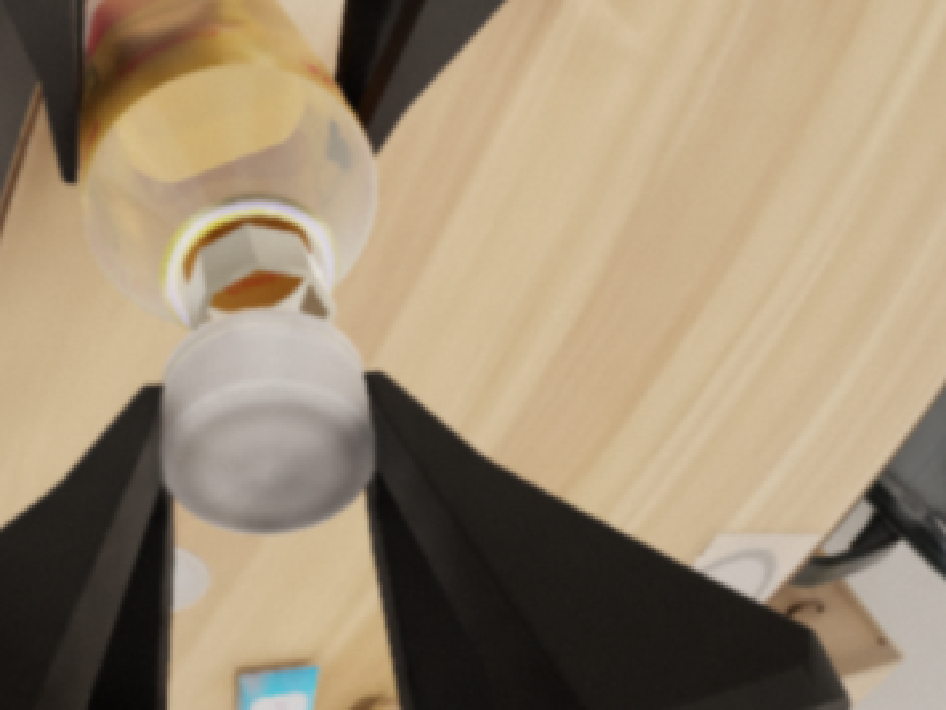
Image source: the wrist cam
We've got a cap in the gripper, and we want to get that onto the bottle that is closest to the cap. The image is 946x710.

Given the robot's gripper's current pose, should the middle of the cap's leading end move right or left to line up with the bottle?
right
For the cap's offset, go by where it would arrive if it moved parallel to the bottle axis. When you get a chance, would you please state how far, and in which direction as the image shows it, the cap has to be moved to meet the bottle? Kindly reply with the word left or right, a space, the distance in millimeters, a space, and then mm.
right 2.8 mm
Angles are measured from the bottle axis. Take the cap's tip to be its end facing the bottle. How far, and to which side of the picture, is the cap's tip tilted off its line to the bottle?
7° to the right
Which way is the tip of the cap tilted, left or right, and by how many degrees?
Right, 7 degrees
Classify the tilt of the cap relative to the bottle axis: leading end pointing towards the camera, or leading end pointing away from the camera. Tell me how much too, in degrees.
away, 2°
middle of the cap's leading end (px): (264, 392)
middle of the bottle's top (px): (264, 324)
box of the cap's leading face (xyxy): [160, 307, 366, 464]
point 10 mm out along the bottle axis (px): (275, 361)
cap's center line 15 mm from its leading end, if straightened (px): (282, 464)
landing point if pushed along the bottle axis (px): (247, 326)
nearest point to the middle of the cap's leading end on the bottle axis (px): (283, 389)
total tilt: 7°
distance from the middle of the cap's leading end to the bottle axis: 2.8 mm
